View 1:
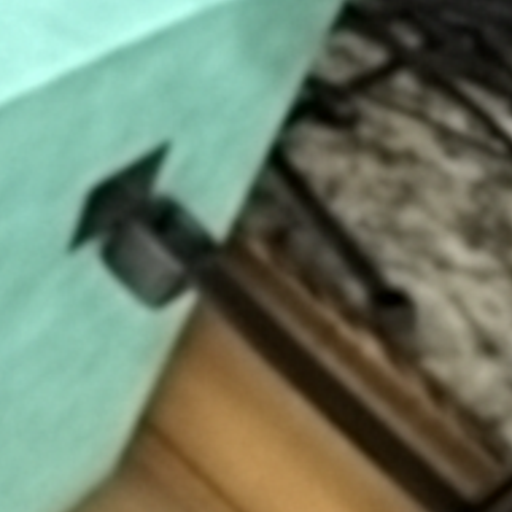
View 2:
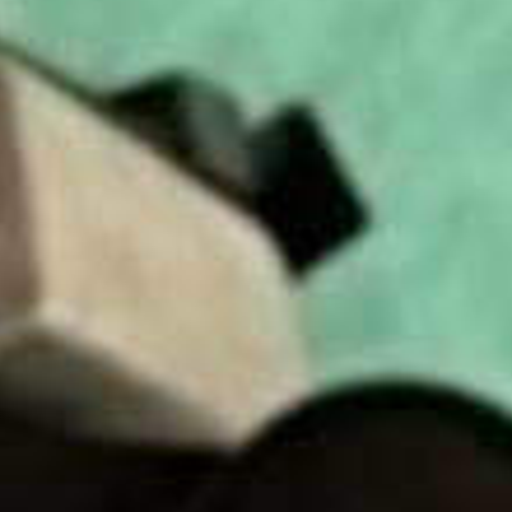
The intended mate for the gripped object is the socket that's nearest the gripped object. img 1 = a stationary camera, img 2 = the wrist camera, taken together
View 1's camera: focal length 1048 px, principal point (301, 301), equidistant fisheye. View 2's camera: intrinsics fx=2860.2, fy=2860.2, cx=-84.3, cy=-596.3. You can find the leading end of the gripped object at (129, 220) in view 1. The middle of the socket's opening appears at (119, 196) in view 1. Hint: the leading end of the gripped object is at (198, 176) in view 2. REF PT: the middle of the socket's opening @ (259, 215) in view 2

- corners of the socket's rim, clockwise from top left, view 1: (90, 188), (170, 140), (145, 203), (68, 253)
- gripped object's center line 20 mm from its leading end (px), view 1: (311, 392)
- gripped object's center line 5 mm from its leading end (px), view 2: (151, 150)
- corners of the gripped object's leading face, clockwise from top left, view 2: (125, 150), (253, 104), (274, 202), (143, 247)
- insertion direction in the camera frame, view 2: [0.51, 0.39, 0.76]
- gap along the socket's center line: 0.8 mm
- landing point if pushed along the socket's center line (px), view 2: (205, 178)
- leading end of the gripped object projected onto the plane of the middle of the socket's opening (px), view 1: (122, 215)

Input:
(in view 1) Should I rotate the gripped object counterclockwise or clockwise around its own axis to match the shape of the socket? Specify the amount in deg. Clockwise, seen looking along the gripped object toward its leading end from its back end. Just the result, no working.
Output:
16 deg counterclockwise

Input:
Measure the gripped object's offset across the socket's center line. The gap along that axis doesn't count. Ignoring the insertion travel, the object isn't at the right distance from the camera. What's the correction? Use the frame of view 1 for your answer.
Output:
Bring it closer to the camera.

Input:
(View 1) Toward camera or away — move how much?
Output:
3.4 mm toward the camera.

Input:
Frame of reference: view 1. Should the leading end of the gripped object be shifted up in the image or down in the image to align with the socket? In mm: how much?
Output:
1.0 mm up

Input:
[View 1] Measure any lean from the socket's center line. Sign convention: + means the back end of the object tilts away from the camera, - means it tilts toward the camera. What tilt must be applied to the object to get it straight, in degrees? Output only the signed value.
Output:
-2

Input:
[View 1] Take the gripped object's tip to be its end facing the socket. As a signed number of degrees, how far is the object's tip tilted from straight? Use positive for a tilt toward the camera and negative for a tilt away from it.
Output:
+2°

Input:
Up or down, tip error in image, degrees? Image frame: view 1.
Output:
Up 3°
